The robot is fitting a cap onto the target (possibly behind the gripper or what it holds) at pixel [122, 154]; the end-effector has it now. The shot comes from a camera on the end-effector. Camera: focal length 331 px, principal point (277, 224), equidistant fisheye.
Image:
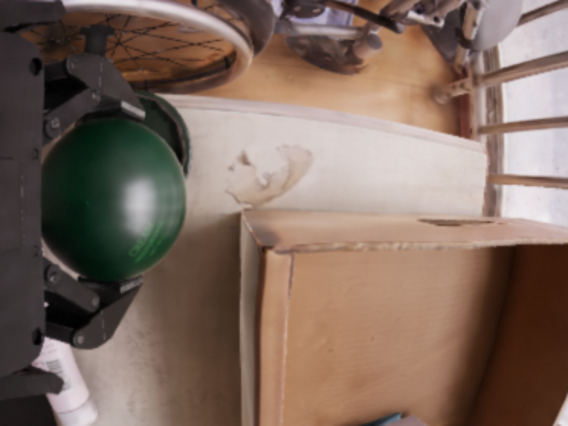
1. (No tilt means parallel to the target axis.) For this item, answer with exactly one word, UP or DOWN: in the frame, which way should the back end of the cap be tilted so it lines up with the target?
DOWN
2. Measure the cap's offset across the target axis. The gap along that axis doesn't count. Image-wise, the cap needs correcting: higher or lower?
Higher
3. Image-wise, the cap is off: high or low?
Low
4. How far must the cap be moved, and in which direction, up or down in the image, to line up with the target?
22.4 mm up
